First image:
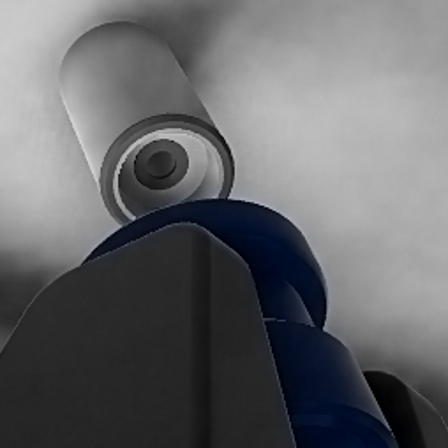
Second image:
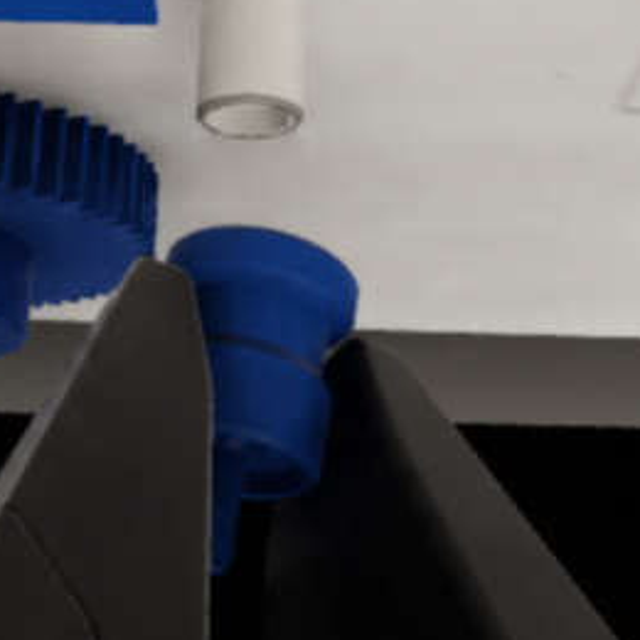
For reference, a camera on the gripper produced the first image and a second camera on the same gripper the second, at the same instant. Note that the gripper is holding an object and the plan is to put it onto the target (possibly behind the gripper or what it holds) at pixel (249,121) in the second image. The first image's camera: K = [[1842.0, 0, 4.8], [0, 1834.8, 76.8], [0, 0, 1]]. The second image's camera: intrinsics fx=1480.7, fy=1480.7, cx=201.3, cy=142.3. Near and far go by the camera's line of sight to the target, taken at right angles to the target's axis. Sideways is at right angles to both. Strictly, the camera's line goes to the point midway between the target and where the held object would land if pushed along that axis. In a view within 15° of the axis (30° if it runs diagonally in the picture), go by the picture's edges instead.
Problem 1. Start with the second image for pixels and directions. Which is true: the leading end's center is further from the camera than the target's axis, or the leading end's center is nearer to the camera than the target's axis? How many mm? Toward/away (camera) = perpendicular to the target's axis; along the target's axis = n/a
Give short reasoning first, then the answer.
The second image: leading end at (263, 272), target at (249, 121)
The first image: leading end at (185, 294), target at (168, 180)
Let g be the gap along the axis, d the offset away from the second image's camera, and s the offset to the right in the second image
s ≈ 1.3 mm
In the second image it looks 11.2 mm out along the axis: 0.93 g + 0.36 d = 11.2
In the first image it looks 6.0 mm out along the axis: 0.47 g - 0.61 d - 0.63 s = 6.0
Solving: g = 12.6 mm, d = -1.5 mm
Answer: nearer, 1.5 mm
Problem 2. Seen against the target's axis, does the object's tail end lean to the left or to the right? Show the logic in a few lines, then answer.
Leading end at (263, 272)
10 mm back along its center line: (237, 396)
If it were straight, that would be at (260, 407)
The difference has a component of 23.5 px to the left
At about 14.06 px/mm, that's 23.5 / 14.06 = 1.7 mm
Its tail end leans asin(1.7 / 10) = 10° that way, so its leading end points to the right
Answer: left
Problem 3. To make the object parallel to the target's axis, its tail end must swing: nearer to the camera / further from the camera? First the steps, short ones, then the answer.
If it were straight, the object would be seen about 75° from end-on
It's seen about 63° from end-on
Its tail end leans 75 - 63 = 12° nearer to the camera, so its leading end points further from the camera
Answer: further
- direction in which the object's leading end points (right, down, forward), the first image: [-0.21, -0.59, 0.78]
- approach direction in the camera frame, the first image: [-0.13, -0.37, 0.92]
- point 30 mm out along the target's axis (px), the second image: (239, 515)
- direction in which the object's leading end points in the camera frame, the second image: [0.20, -0.83, 0.52]
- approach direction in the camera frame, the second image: [0.03, -0.94, 0.35]
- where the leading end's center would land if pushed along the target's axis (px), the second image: (266, 114)
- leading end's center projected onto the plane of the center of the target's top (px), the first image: (140, 195)
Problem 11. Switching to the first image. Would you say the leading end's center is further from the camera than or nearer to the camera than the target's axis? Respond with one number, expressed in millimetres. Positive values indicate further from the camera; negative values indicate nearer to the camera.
+0.1
